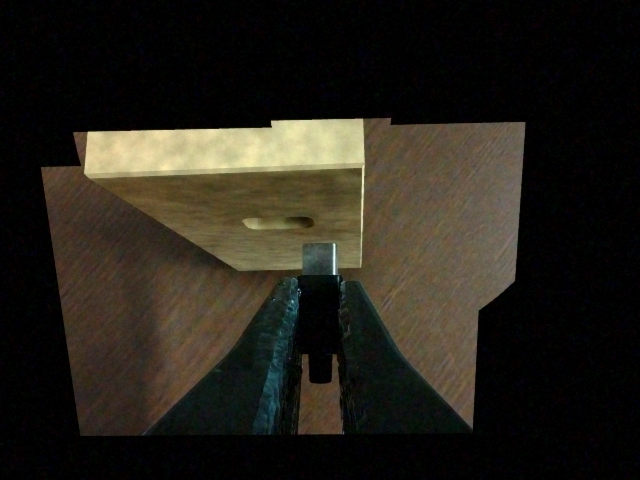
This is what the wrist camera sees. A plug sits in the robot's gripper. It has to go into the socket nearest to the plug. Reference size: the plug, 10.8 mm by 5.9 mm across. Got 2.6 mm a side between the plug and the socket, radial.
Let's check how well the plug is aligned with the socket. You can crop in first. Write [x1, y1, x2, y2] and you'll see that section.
[190, 160, 460, 430]
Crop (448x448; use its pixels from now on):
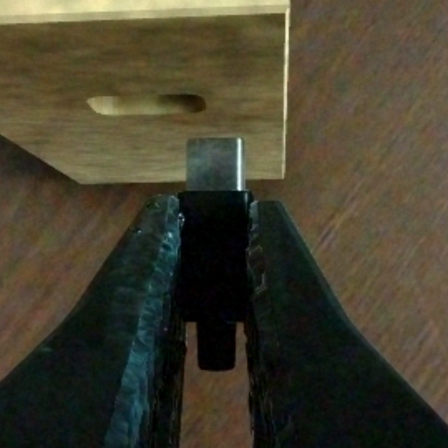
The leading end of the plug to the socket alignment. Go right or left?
left
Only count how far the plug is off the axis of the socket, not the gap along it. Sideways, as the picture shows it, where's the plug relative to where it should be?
Too far right
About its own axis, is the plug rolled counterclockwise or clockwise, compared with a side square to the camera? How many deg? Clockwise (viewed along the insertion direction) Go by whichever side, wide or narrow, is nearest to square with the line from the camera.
counterclockwise, 7.5 degrees
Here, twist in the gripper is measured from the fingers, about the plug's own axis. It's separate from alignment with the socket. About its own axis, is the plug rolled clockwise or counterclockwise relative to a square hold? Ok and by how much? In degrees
counterclockwise, 6.1 degrees
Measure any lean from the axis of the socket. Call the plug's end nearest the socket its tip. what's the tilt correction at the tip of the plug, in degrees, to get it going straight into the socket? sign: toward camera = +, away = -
-4.3°
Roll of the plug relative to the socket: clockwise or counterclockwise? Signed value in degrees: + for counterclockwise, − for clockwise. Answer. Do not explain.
3.3
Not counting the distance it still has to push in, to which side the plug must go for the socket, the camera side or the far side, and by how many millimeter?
To the camera side, 2.2 mm.
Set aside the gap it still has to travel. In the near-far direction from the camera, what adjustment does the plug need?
Move it nearer the camera.
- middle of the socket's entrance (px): (147, 105)
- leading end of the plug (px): (215, 138)
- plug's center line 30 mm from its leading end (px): (216, 357)
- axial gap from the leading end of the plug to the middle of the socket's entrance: 4.3 mm
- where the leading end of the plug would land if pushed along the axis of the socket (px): (214, 108)
